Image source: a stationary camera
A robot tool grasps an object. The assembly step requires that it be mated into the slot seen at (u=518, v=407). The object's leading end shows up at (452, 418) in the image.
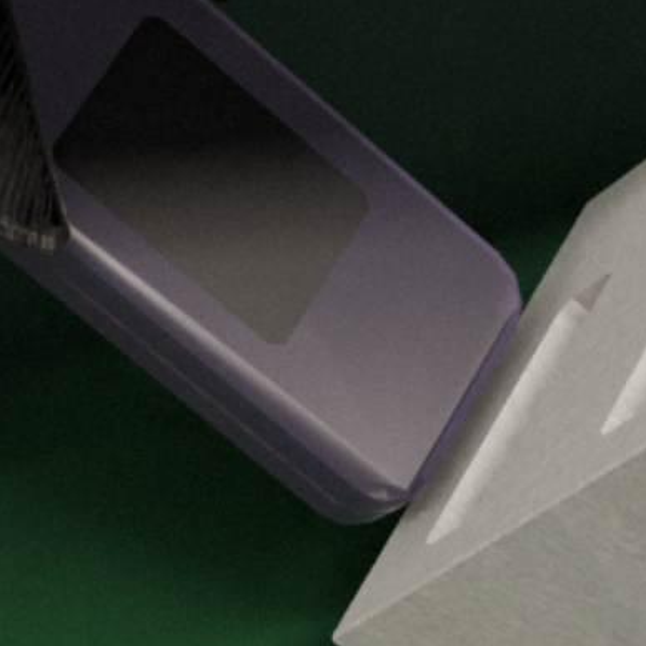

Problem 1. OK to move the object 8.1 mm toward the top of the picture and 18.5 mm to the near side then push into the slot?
Not yet. Tilt the object's back end 3.5 deg to the far side, pivoting on its leading end. Then make that move, and slide it straight in.
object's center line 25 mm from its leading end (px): (338, 322)
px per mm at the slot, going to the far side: 1.4
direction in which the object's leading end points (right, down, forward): [0.73, 0.62, 0.28]
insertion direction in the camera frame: [0.76, 0.61, 0.22]
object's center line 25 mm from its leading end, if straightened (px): (334, 325)
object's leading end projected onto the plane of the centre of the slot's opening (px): (468, 431)
